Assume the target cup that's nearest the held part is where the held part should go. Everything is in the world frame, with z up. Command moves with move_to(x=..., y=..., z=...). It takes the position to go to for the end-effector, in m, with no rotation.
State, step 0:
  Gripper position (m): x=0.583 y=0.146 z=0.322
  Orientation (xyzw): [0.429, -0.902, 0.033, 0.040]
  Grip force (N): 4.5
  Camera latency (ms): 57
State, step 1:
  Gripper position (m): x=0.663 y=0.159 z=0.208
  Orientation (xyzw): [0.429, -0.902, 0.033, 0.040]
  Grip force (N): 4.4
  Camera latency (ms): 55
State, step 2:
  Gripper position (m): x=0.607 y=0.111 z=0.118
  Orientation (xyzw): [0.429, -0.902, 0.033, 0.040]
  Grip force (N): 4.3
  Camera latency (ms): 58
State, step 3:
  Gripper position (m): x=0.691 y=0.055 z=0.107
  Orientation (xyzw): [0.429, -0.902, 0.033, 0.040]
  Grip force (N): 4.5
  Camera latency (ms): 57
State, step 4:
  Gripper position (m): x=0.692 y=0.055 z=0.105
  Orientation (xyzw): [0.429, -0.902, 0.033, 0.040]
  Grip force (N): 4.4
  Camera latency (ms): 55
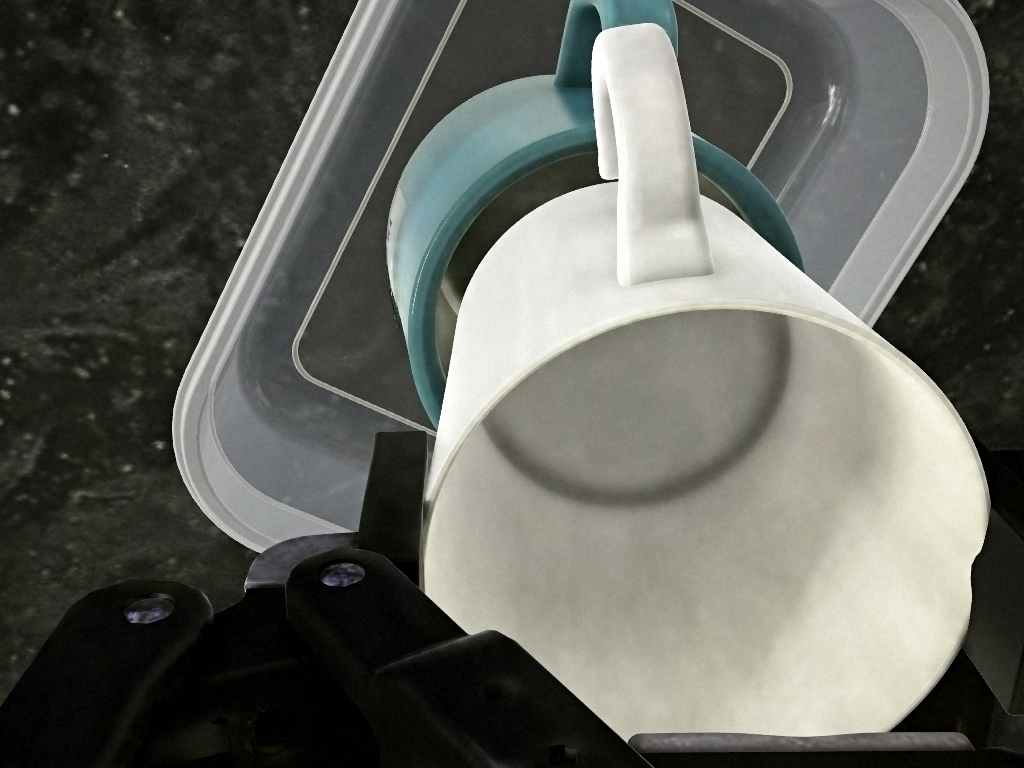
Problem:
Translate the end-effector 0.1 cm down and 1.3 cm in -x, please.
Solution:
move_to(x=0.679, y=0.055, z=0.104)
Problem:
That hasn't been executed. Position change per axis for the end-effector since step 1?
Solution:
x=0.029 y=-0.104 z=-0.103
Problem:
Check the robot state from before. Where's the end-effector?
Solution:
x=0.692 y=0.055 z=0.105
